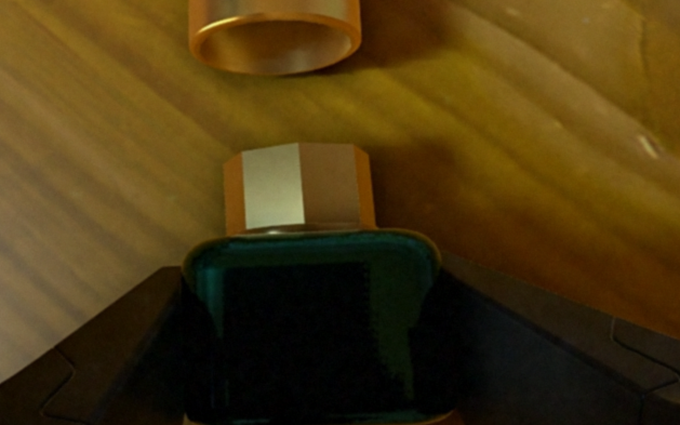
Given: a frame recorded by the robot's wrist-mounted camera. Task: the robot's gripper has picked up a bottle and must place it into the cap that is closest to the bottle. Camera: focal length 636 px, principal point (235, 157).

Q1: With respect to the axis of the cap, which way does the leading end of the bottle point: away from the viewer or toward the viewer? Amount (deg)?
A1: Away, 3 degrees
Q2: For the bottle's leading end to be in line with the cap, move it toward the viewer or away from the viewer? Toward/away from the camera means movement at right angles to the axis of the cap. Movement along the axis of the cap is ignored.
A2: Toward
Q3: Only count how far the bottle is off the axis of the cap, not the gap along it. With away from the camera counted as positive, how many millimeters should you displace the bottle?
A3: -3 mm
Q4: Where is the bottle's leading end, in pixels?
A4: (295, 157)
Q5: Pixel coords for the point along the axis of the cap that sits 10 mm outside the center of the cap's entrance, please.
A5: (276, 104)
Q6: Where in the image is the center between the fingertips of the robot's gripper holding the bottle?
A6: (290, 290)
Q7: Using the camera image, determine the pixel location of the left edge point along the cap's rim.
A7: (199, 53)
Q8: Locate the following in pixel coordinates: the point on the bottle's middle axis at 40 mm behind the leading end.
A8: (311, 397)
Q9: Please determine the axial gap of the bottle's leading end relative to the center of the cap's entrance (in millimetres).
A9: 19 mm
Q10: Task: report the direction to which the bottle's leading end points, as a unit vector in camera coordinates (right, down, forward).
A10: [-0.04, -0.97, 0.24]
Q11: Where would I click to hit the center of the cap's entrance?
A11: (274, 49)
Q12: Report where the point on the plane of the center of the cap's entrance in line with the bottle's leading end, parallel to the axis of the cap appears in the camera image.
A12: (291, 54)
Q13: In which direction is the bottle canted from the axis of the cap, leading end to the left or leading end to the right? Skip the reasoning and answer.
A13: Left
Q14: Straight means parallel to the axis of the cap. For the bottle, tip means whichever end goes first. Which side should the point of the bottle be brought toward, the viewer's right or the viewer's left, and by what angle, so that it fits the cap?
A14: The viewer's right, 2°
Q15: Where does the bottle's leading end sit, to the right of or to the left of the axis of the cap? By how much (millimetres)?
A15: Right, 3 mm
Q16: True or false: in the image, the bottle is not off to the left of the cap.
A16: True
